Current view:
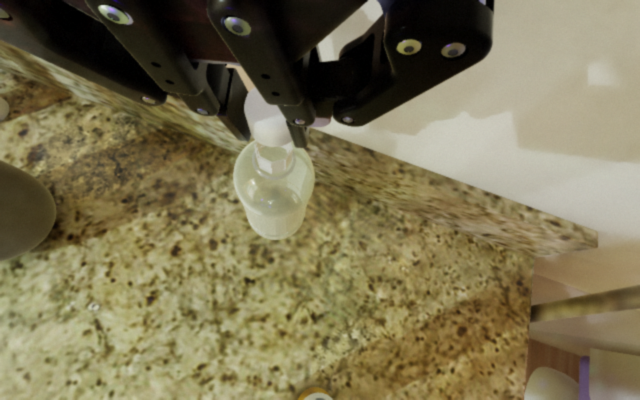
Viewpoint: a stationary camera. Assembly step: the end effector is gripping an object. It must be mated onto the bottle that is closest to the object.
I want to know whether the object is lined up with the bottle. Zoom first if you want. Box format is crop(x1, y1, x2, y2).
crop(210, 90, 310, 190)
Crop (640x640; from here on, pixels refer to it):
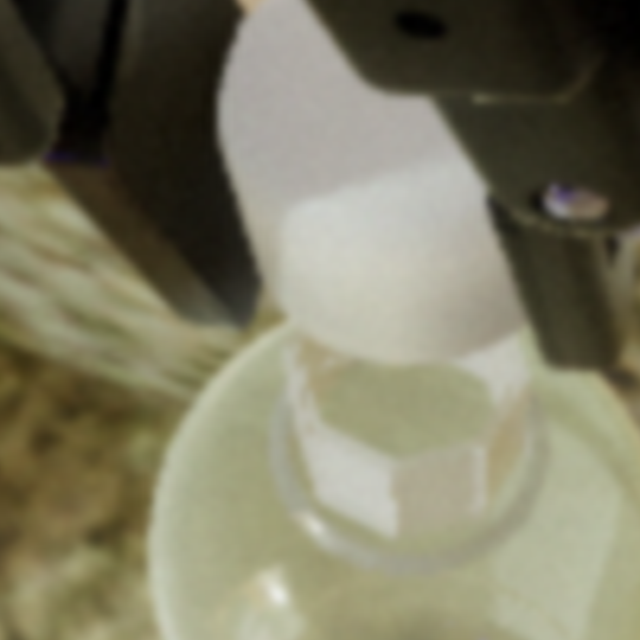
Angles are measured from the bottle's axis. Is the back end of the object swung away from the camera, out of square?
Yes
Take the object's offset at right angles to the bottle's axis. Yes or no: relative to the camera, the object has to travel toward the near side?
Yes
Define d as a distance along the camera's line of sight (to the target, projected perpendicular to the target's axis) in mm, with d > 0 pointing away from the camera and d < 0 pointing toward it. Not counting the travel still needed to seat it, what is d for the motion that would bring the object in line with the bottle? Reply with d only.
-5.6
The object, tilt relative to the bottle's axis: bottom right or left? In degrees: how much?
Right, 5.9°
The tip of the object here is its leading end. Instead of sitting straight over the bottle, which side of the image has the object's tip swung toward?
Right
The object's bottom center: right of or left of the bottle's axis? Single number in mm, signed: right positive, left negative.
1.3
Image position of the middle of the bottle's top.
[407, 361]
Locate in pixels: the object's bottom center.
[417, 228]
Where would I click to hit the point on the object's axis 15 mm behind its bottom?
[394, 112]
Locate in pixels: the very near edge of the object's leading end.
[420, 366]
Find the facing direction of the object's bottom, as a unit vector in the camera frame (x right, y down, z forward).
[-0.02, 0.38, 0.93]
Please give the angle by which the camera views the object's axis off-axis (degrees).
36.9°
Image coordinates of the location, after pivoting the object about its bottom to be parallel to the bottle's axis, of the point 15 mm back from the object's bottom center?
[414, 125]
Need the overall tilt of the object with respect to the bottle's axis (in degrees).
7.8°
